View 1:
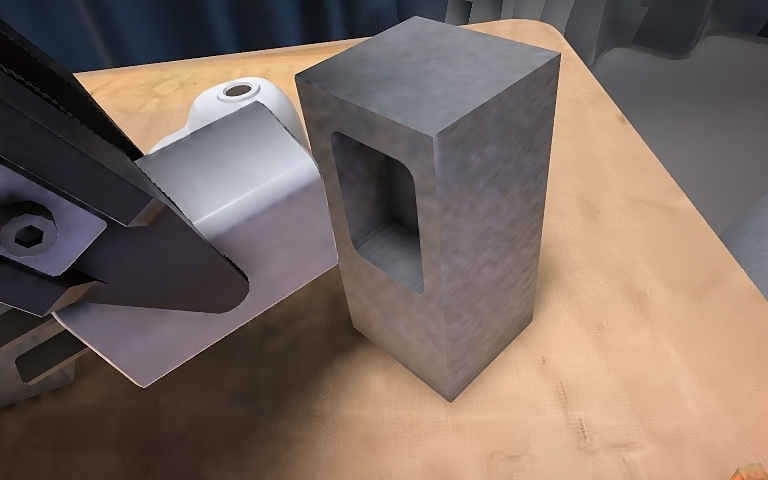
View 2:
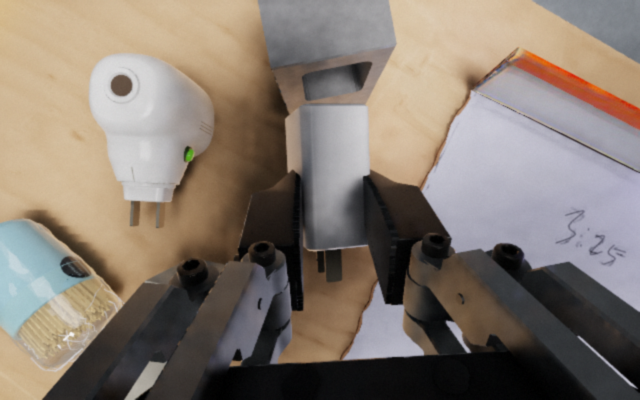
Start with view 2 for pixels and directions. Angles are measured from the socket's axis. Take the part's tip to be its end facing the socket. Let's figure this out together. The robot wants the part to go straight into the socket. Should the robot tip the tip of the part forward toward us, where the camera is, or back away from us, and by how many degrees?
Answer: Back away from us, 4 degrees.
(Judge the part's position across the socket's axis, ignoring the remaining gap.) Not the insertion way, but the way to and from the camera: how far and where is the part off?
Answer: 12.8 mm too close to the camera
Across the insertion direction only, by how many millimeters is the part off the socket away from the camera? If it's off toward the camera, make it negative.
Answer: -12.8 mm
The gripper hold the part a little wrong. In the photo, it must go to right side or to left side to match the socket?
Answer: Right side
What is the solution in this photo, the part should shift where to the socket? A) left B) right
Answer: B
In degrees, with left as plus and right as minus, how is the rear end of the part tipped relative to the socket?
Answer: +9°
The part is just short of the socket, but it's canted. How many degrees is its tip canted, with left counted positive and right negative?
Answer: -9°
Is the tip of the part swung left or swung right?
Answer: It's swung right.
